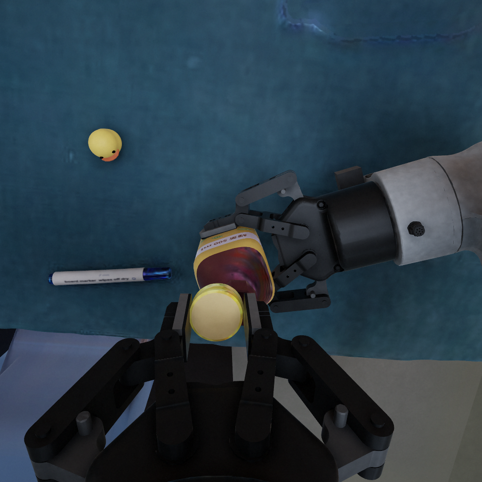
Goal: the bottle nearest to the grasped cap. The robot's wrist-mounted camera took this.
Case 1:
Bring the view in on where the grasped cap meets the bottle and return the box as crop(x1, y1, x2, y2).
crop(150, 230, 290, 370)
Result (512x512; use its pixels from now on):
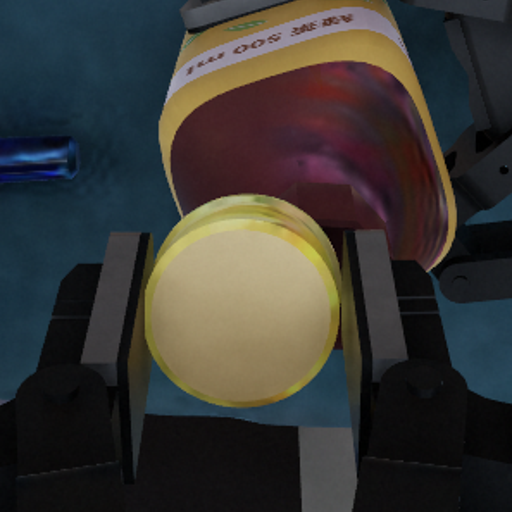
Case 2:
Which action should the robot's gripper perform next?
Tilt the grasped cap's rear end 12.3° to the far side, pivoting on its leading end. Shift the grasped cap 13.7 mm right and 4.7 mm to the far side. Then slide it straight on.
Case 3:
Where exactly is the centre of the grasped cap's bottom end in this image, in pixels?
[247, 285]
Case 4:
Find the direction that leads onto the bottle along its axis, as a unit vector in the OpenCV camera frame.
[-0.05, -0.23, 0.97]
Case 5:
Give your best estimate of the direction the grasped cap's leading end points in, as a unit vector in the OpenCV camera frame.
[-0.05, -0.02, 1.00]
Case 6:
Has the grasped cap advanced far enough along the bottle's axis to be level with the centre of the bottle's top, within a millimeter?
No
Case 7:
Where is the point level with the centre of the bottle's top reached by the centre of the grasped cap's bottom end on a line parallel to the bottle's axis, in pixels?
[247, 264]
